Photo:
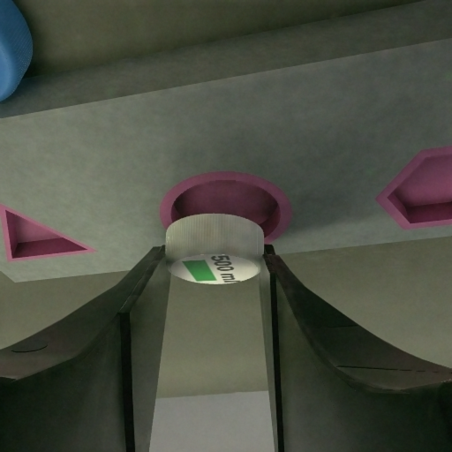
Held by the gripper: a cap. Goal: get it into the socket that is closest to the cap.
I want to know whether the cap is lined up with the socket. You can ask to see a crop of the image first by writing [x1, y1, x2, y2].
[100, 60, 360, 320]
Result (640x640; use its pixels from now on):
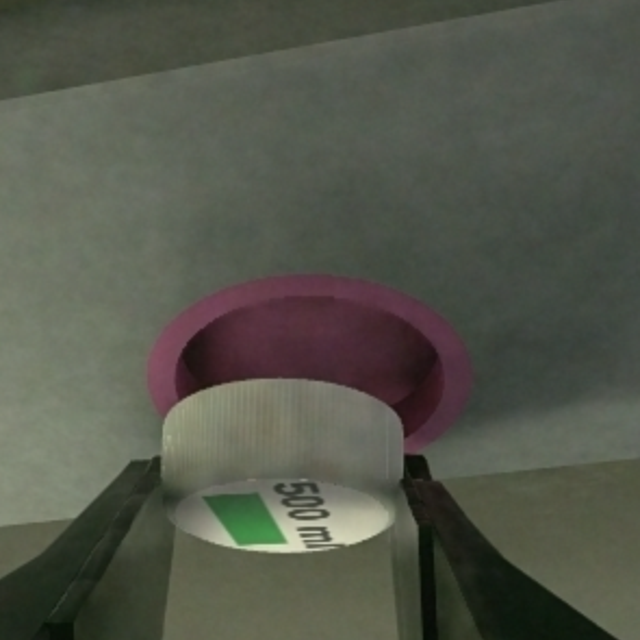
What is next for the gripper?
Tilt the cap's back end 11° closer to the camera, pivoting on its leading end. Move the cap 3.5 mm right and 2.4 mm closer to the camera. Then push it straight in.
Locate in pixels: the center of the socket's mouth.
(309, 387)
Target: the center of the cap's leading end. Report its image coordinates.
(283, 433)
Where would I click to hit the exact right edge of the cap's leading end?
(402, 434)
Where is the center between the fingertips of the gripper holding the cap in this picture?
(282, 449)
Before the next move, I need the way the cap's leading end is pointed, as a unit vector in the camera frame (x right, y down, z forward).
[0.00, -0.90, 0.43]
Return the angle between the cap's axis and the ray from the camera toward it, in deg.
66°
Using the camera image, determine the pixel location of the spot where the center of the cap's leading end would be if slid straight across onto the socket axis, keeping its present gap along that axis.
(309, 423)
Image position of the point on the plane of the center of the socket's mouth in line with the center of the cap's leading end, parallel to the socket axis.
(284, 397)
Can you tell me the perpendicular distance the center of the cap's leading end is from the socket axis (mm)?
4.2 mm
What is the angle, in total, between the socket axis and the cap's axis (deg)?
11°
